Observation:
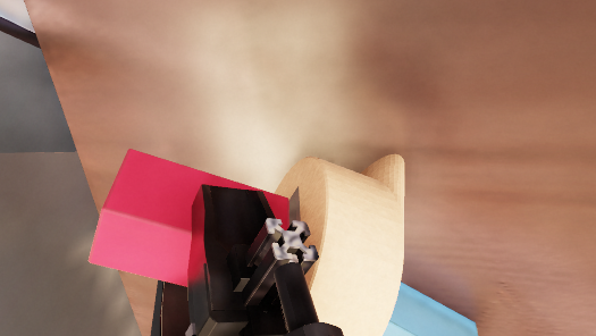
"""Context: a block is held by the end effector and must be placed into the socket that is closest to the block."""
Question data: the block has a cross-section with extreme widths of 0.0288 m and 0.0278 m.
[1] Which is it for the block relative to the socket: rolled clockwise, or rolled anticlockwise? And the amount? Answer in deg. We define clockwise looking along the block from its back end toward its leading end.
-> clockwise, 2°
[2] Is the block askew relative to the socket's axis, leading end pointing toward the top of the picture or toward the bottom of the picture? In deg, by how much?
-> up, 1°
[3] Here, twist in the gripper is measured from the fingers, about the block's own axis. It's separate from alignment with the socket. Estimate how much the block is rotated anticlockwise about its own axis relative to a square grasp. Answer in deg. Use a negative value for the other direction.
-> -2
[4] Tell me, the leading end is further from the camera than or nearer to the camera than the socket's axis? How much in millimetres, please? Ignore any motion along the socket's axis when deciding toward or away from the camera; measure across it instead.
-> nearer, 7.7 mm
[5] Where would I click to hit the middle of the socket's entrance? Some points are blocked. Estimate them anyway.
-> [279, 248]
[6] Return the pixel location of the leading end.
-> [274, 250]
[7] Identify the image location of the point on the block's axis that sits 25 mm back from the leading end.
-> [209, 232]
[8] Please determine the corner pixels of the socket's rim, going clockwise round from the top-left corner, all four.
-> [295, 195], [298, 255], [262, 303], [264, 241]
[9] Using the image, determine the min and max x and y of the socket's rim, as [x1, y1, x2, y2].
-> [262, 195, 298, 303]
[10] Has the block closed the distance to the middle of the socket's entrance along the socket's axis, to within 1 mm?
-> no
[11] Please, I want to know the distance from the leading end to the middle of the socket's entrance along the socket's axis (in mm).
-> 4.2 mm
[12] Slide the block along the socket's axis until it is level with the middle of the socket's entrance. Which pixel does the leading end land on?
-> [284, 254]
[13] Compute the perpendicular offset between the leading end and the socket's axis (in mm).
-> 7.9 mm
